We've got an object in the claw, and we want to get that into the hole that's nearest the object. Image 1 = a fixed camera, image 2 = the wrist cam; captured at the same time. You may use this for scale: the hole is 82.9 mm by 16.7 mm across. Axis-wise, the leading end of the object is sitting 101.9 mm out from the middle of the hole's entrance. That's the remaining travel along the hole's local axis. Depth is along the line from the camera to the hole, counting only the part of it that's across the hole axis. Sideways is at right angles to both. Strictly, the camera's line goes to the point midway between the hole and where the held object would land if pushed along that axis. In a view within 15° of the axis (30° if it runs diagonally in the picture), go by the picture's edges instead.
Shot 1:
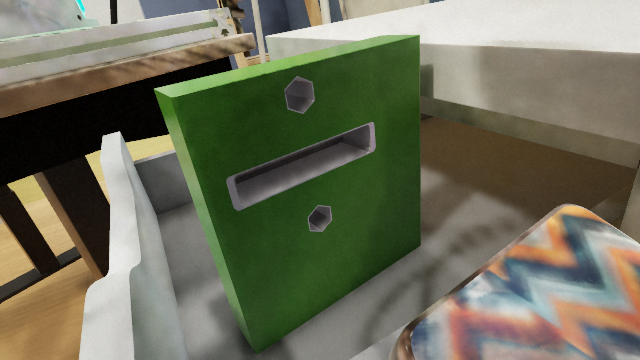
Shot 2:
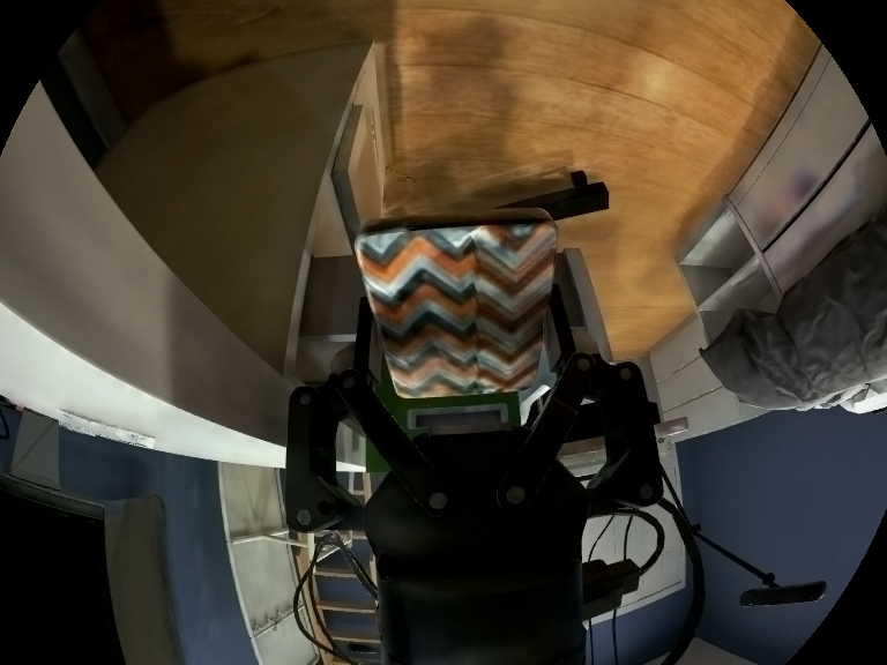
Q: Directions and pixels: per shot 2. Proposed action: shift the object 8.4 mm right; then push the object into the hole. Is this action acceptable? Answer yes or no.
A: No. That move goes the wrong way. Tilt the object's tail end 22° down in the image, pivoting on its leading end. Shift the object 8.4 mm left. Then slide it straight in.
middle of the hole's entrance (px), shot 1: [311, 162]
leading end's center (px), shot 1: [485, 266]
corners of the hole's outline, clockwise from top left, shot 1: [233, 176], [369, 123], [371, 151], [241, 208]
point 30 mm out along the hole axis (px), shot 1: [347, 180]
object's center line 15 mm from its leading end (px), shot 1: [534, 309]
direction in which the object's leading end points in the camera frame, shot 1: [-0.57, -0.61, 0.54]
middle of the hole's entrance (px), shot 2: [457, 416]
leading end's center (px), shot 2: [465, 386]
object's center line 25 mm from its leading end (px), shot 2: [464, 358]
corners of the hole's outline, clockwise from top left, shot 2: [411, 410], [502, 404], [504, 422], [411, 428]
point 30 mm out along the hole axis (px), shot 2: [456, 410]
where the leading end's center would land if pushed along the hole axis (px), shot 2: [466, 416]
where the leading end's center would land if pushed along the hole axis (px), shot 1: [297, 166]
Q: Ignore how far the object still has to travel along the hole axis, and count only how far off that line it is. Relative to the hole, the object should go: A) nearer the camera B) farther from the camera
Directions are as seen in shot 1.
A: B
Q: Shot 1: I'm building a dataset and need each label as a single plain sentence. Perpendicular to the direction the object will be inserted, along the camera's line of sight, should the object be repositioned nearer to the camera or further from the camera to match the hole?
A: It should be repositioned further from the camera.
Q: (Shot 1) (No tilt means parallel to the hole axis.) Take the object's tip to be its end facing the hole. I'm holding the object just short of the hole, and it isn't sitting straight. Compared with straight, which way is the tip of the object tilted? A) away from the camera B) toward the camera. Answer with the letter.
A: B
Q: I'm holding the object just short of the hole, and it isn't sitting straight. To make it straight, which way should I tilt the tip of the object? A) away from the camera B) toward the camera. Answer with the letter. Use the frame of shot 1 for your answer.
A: A
